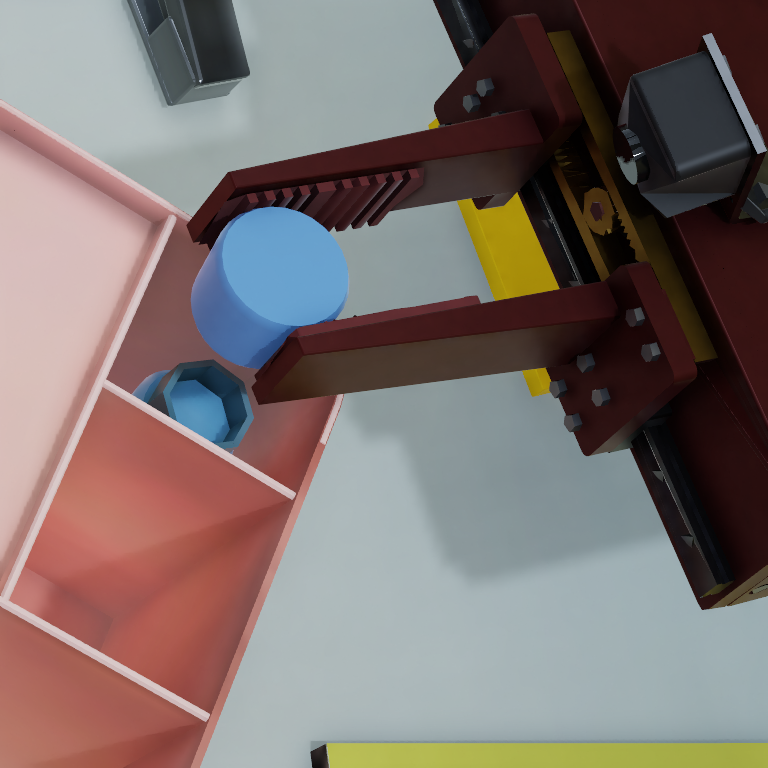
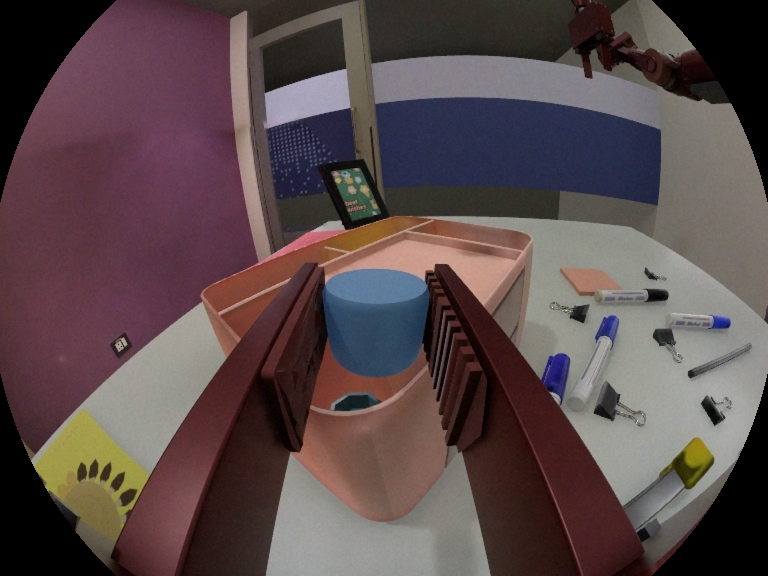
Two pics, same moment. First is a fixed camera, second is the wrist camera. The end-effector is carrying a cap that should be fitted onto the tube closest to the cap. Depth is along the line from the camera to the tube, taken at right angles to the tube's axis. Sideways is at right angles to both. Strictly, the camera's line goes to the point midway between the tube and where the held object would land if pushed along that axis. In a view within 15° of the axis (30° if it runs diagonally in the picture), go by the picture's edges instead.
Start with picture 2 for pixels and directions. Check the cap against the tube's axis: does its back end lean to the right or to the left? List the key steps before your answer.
Leading end at (375, 351)
20 mm back along its center line: (376, 286)
If it were straight, that would be at (367, 289)
The difference has a component of 9.7 px to the right
At about 3.9 px/mm, that's 9.7 / 3.9 = 2.5 mm
Its back end leans asin(2.5 / 20) = 7° that way, so its leading end points to the left
Final answer: right

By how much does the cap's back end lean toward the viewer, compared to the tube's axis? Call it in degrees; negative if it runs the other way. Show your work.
If it were straight, the cap would be seen about 51° from end-on
It's seen about 56° from end-on
Its back end leans 56 - 51 = 5° away from the viewer, so its leading end points toward the viewer
Final answer: -5

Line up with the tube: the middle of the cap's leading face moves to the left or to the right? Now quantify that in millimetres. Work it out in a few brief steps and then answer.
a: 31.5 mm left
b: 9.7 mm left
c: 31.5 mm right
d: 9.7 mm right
Leading end at (375, 351), tube at (356, 412)
Gap along the axis ≈ 26.9 mm
Pushed straight on, it lands at (383, 408)
Its miss has a component of 27.5 px to the right
Scale that way ≈ 2.84 px/mm
Offset = 27.5 / 2.84 = 9.7 mm
Final answer: b
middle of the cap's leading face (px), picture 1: (249, 314)
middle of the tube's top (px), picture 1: (208, 404)
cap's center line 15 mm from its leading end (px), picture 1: (275, 280)
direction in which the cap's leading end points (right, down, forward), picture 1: [-0.37, 0.43, 0.82]
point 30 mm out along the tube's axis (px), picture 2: (340, 347)
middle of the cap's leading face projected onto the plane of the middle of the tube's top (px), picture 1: (191, 361)

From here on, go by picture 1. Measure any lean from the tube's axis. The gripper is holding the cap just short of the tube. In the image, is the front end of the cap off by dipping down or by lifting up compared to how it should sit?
down

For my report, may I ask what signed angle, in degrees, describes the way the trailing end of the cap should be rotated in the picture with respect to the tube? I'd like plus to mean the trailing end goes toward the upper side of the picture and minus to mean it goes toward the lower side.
-8°
